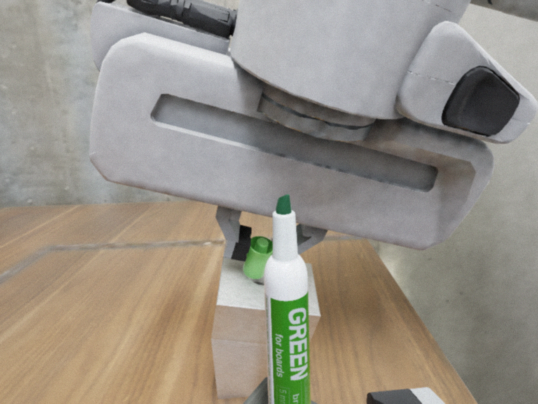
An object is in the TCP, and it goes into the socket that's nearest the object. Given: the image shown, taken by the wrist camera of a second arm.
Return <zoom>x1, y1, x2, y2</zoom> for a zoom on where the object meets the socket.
<zoom>210, 210, 310, 310</zoom>
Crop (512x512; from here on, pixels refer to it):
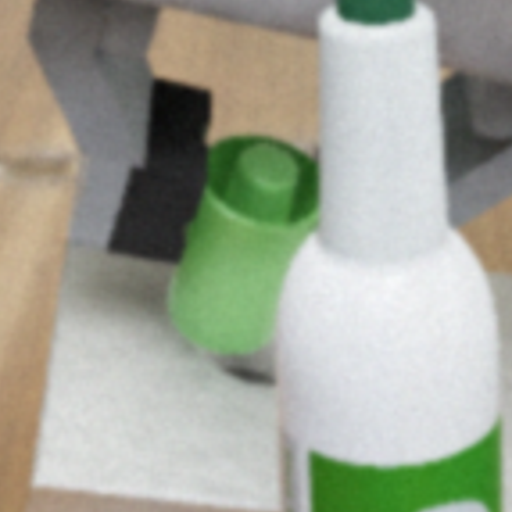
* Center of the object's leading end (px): [223, 310]
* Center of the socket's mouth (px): [261, 334]
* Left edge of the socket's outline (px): [196, 319]
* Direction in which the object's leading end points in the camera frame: [-0.24, 0.80, 0.56]
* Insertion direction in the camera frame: [-0.18, 0.83, 0.53]
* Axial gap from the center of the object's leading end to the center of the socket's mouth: 3.8 mm
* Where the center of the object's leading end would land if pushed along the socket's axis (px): [219, 330]
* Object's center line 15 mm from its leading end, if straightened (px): [242, 227]
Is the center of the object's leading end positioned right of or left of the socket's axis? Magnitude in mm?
5.7 mm left
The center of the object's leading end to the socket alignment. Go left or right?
Right
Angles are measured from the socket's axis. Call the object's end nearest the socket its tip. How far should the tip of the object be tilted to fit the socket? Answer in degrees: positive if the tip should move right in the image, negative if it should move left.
+4°
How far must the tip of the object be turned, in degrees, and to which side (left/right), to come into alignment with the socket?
4 degrees, right
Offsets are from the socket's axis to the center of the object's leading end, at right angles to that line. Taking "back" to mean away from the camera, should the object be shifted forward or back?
back
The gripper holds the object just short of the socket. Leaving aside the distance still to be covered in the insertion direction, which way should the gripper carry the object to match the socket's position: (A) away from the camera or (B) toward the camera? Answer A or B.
A
